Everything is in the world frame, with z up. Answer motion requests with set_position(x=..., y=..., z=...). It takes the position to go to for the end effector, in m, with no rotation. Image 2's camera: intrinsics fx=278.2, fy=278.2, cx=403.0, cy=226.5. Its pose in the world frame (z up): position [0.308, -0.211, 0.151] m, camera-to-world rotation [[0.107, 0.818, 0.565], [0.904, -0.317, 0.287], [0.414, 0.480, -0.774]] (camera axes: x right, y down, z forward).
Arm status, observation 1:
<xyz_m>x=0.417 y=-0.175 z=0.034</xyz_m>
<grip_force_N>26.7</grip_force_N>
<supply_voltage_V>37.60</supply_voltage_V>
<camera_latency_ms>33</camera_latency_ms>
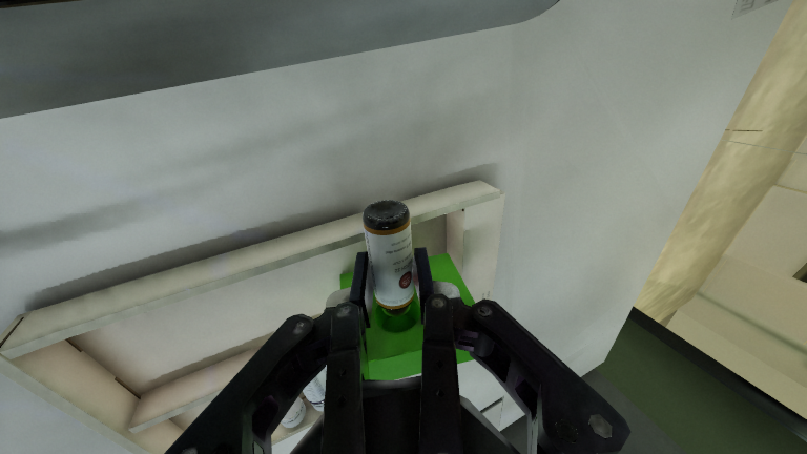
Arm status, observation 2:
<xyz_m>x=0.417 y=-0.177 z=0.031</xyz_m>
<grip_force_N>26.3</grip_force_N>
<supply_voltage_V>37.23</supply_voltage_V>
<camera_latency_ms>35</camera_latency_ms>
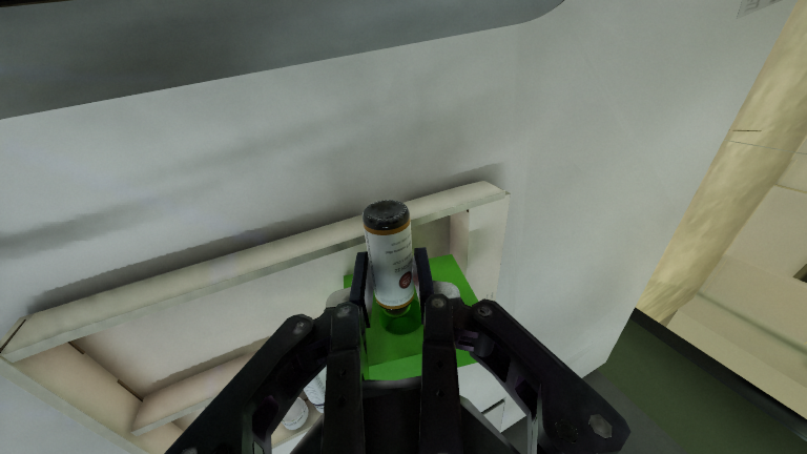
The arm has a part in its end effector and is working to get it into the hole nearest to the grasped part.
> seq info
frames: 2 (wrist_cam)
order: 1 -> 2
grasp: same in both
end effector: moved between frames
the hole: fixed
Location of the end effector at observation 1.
x=0.417 y=-0.175 z=0.034
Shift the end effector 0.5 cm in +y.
set_position(x=0.417, y=-0.172, z=0.031)
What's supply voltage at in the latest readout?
37.23 V
